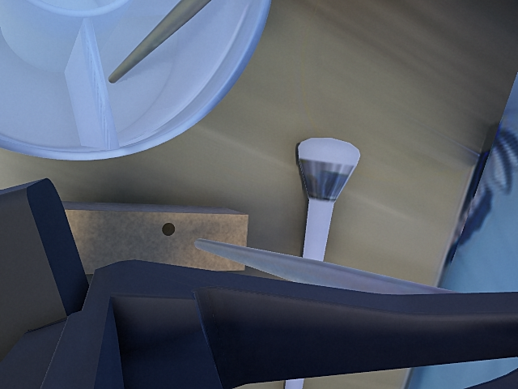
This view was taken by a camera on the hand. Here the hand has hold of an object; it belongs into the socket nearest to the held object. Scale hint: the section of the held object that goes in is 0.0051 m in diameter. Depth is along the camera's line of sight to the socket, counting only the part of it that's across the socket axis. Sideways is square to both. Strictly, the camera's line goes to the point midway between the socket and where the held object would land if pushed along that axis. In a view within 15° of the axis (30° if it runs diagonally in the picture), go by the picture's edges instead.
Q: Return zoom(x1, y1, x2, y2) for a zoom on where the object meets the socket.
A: zoom(130, 190, 230, 290)
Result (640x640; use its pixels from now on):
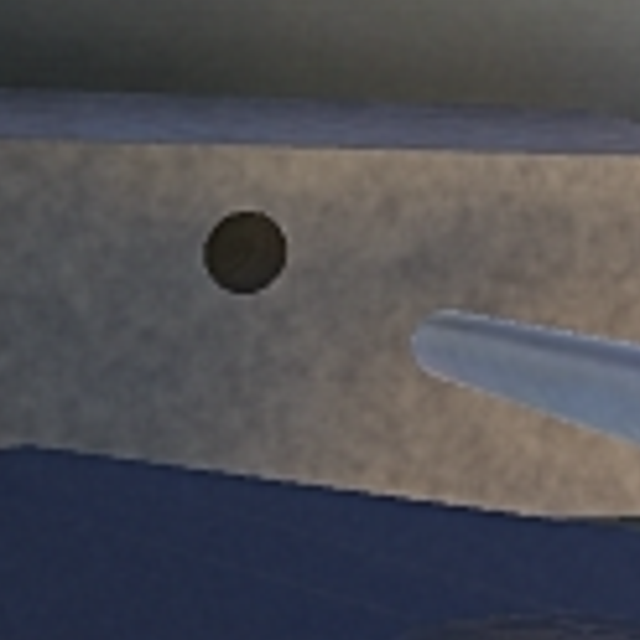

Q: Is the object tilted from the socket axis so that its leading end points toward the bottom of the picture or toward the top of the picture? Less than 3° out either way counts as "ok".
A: down

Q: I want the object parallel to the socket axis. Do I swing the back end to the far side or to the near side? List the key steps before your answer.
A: If it were straight, the object would be seen about 20° from end-on
It's seen about 26° from end-on
Its back end leans 26 - 20 = 6° to the far side, so its leading end points to the near side
Answer: near side

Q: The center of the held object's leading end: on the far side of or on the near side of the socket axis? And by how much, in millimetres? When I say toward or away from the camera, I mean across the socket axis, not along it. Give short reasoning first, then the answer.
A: Leading end at (432, 340), socket at (245, 252)
Gap along the axis ≈ 33.0 mm
Pushed straight in, it lands at (288, 262)
Its miss has a component of 41.7 px to the far side
Scale that way ≈ 13.98 px/mm
Offset = 41.7 / 13.98 = 3.0 mm
Answer: 3.0 mm to the far side

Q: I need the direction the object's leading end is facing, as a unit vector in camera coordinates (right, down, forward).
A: [-0.54, -0.03, 0.84]

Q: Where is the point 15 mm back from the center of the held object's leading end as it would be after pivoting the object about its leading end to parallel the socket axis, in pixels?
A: (514, 384)

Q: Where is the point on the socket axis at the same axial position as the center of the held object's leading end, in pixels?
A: (384, 329)
